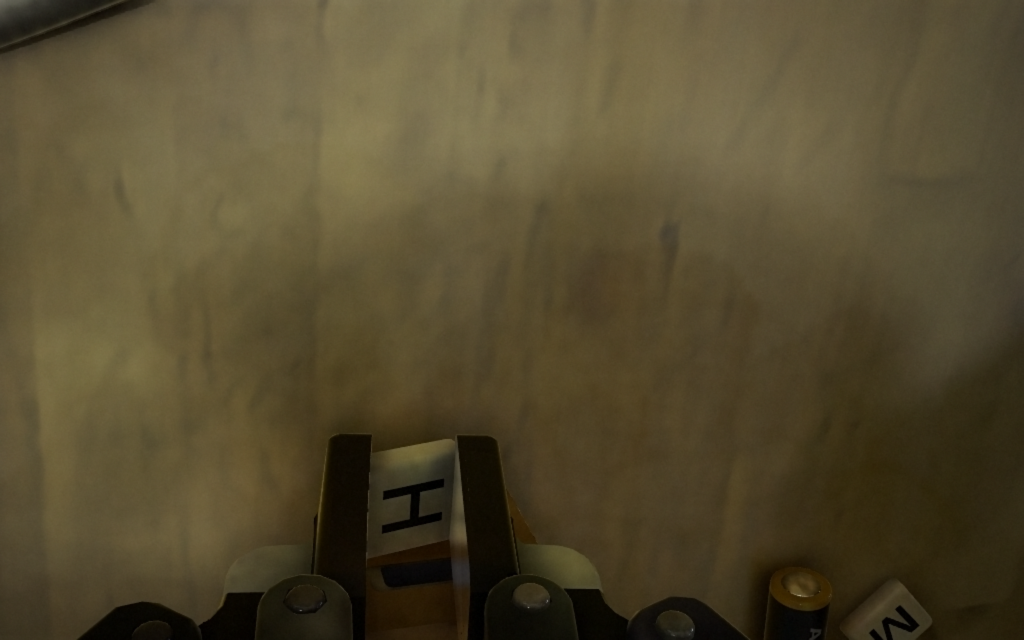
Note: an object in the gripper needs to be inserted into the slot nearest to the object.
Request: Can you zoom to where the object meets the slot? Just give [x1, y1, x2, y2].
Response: [260, 310, 590, 640]
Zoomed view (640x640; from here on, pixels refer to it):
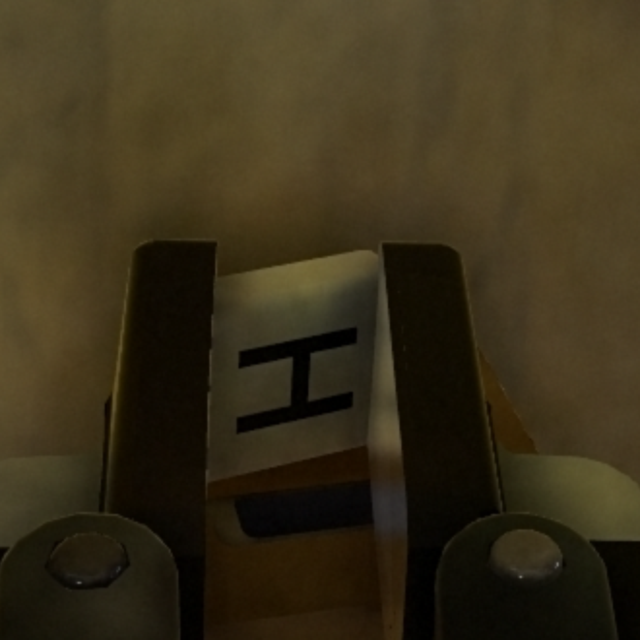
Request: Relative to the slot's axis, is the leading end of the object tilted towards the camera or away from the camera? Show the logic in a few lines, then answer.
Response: If it were straight, the object would be seen about 56° from end-on
It's seen about 52° from end-on
Its tail end leans 56 - 52 = 4° towards the camera, so its leading end points away from the camera
=> Away
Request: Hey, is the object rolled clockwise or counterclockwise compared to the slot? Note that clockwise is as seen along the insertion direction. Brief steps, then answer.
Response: Across its leading end, its midline runs from [182, 476] to [375, 431]
Matched to the slot, that would run from [177, 465] to [381, 441]
So it's rolled about 10° counterclockwise
=> Counterclockwise
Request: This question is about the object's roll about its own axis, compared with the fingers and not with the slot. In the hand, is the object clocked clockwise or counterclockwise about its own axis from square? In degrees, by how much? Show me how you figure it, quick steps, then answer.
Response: Across its leading end, its midline runs from [182, 476] to [375, 431]
Square in the fingers, that would run from [176, 453] to [384, 453]
So it's rolled about 21° counterclockwise
=> Counterclockwise, 21 degrees
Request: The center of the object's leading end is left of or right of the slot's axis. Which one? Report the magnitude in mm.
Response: Left, 6.4 mm
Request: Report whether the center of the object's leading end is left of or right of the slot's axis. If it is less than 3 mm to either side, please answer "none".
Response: Left
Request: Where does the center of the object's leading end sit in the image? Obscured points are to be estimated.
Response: [281, 453]
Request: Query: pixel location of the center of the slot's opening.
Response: [347, 506]
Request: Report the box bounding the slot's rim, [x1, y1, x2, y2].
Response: [232, 475, 462, 540]
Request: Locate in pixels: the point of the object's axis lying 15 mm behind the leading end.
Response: [288, 317]
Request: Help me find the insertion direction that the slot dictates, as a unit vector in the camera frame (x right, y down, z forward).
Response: [-0.08, 0.93, 0.37]
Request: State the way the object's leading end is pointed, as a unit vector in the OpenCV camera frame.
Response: [-0.09, 0.90, 0.43]
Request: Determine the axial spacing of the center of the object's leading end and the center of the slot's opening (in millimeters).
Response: 5.5 mm
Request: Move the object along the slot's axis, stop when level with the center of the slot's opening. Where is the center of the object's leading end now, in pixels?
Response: [278, 503]
